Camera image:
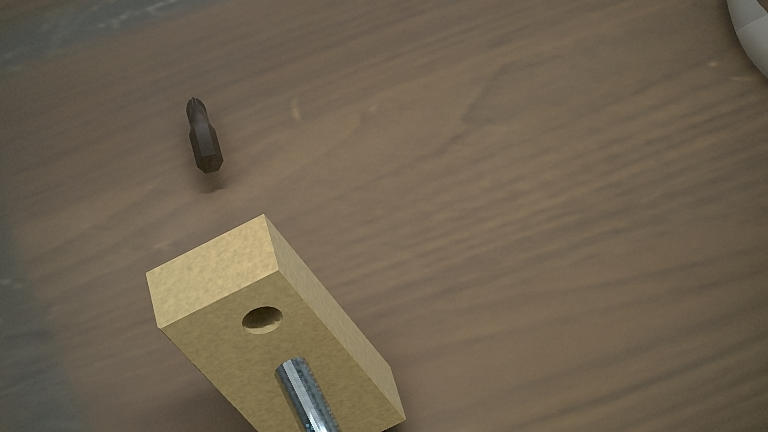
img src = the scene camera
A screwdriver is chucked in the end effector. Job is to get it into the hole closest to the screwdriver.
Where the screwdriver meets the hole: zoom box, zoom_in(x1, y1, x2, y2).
zoom_in(180, 252, 360, 432)
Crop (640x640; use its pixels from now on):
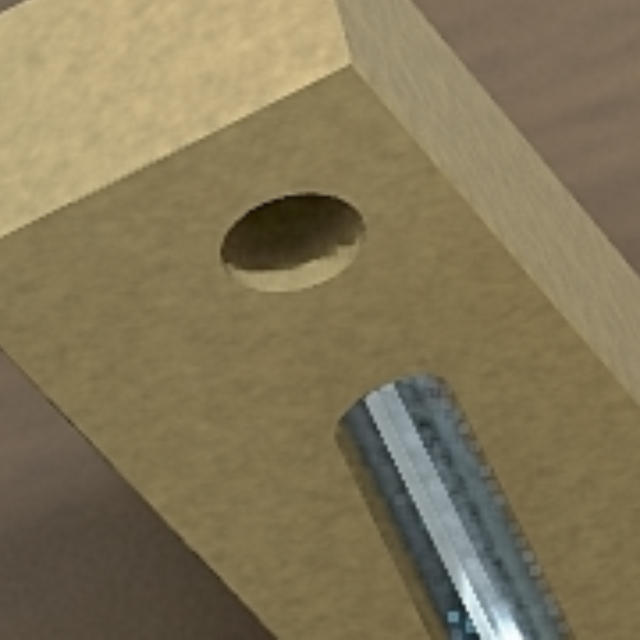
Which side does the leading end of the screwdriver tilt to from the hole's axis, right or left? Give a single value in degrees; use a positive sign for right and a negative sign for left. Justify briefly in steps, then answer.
Leading end at (393, 411)
10 mm back along its center line: (453, 536)
If it were straight, that would be at (425, 531)
The difference has a component of 26.6 px right
At about 15.68 px/mm, that's 26.6 / 15.68 = 1.7 mm
Its back end leans asin(1.7 / 10) = 10° that way, so its leading end points left
So: -10
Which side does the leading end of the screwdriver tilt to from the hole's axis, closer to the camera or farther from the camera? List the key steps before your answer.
If it were straight, the screwdriver would be seen about 52° from end-on
It's seen about 62° from end-on
Its back end leans 62 - 52 = 10° farther from the camera, so its leading end points closer to the camera
So: closer
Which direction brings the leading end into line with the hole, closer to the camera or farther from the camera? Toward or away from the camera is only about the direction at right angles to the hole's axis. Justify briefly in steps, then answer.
Leading end at (393, 411), hole at (293, 242)
Gap along the axis ≈ 17.2 mm
Pushed straight in, it lands at (339, 213)
Its miss has a component of 16.2 px closer to the camera
Scale that way ≈ 9.63 px/mm
Offset = 16.2 / 9.63 = 1.7 mm
So: farther
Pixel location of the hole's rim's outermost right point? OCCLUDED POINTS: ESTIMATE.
(365, 223)
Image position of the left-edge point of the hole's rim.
(221, 261)
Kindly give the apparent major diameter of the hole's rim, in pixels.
148
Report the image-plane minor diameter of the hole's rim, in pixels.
94
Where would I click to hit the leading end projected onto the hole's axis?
(345, 441)
